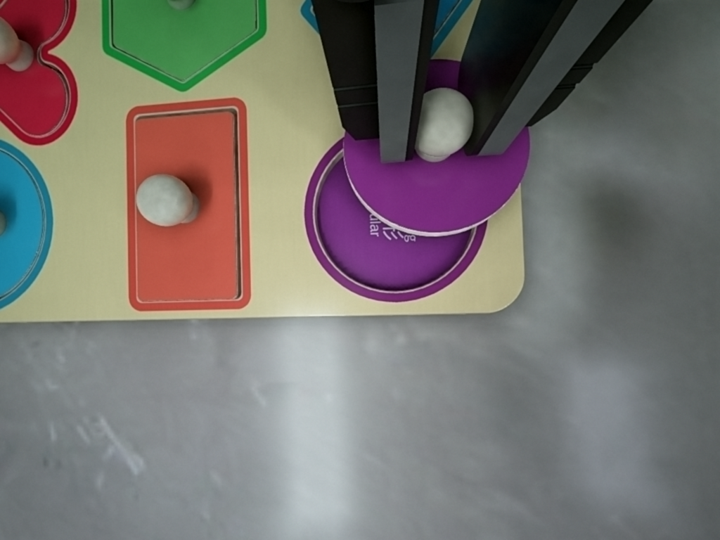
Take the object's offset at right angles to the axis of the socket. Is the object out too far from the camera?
Yes
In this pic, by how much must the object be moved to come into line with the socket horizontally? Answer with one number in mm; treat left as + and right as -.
+6 mm
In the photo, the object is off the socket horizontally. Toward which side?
The right side
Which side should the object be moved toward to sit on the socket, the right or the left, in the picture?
left
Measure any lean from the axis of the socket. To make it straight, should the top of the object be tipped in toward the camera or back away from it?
It should be tipped 5 degrees in toward the camera.
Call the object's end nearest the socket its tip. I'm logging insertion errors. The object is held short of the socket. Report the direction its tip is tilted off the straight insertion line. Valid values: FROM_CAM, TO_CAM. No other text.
TO_CAM
